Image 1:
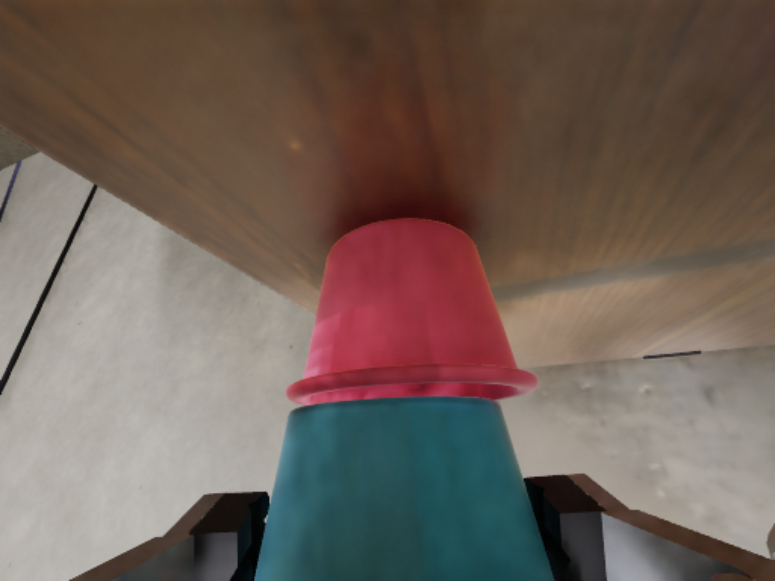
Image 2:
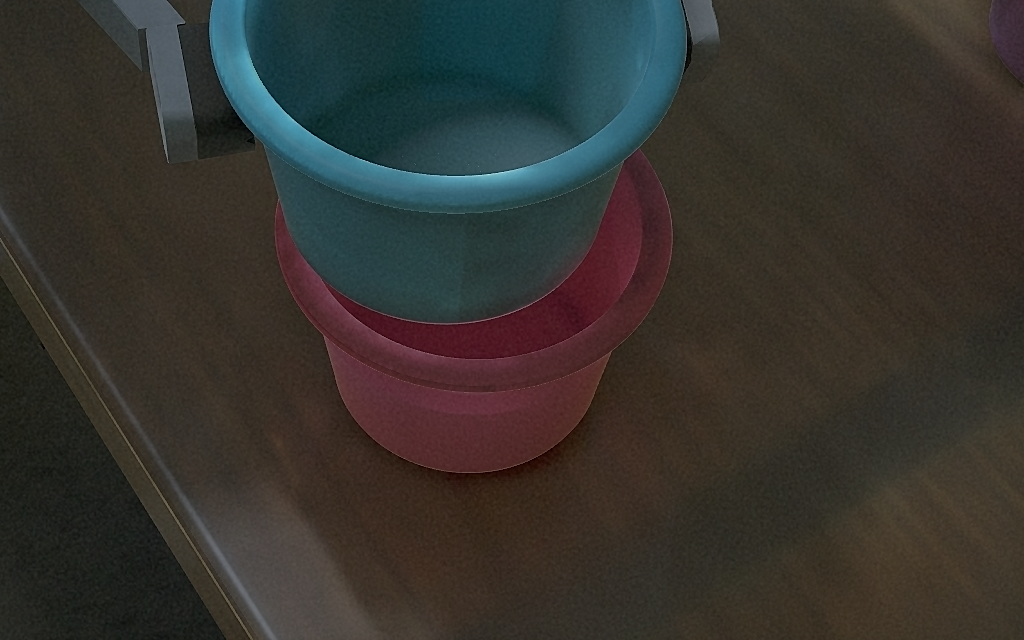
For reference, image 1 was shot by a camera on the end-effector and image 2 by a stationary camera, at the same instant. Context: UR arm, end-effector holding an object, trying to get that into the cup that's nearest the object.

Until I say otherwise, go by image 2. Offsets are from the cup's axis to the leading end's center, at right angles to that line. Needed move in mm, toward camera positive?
3 mm
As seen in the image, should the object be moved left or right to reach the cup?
Right
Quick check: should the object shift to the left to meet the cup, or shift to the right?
It should shift to the right.
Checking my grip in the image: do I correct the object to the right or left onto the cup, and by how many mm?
Right, 6 mm
